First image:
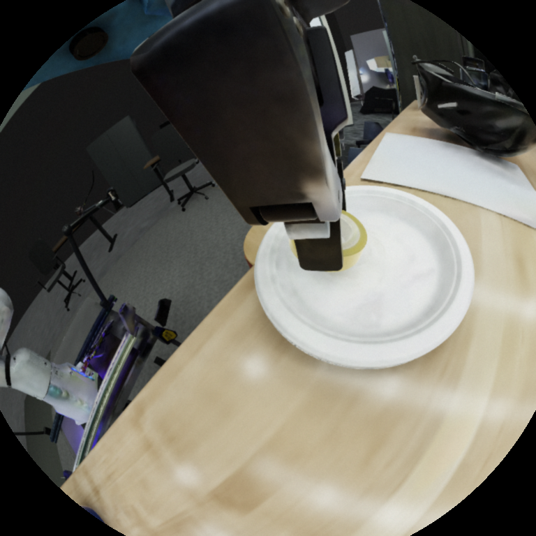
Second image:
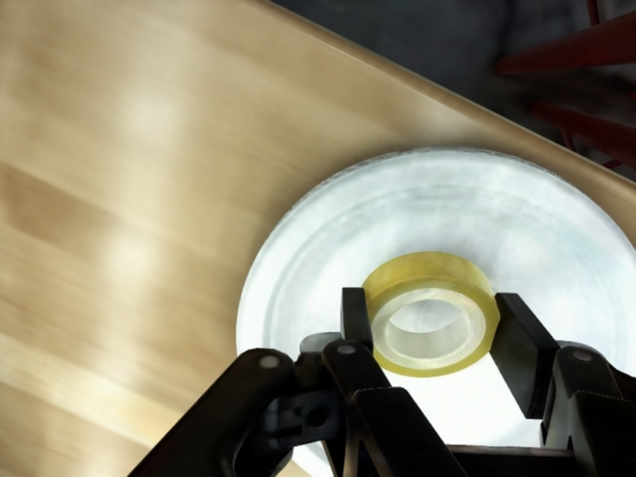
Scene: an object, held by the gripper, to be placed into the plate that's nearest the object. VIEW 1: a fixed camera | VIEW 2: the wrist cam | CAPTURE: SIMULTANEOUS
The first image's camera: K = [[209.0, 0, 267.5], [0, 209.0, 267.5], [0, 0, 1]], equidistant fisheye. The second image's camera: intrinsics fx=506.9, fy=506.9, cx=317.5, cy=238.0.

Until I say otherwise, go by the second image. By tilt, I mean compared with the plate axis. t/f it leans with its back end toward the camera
false
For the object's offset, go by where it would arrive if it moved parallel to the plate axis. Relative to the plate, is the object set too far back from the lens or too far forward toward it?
Too far forward toward the lens, 27.0 mm.
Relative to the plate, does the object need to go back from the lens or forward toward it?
Back from the lens, 27.0 mm.
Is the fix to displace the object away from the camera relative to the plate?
Yes
